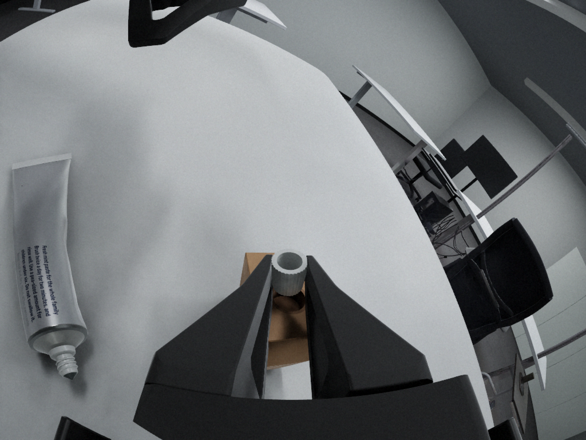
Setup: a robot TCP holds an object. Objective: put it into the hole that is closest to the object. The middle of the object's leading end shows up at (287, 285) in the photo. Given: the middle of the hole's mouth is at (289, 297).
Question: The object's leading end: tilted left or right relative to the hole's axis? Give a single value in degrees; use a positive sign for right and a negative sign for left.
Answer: 10
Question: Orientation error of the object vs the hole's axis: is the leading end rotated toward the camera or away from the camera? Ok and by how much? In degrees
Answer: away, 3°
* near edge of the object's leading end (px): (283, 296)
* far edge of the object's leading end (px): (291, 274)
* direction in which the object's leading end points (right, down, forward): [-0.07, 0.82, 0.57]
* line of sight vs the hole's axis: 40°
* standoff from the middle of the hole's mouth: 8.5 mm
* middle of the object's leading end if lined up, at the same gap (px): (293, 286)
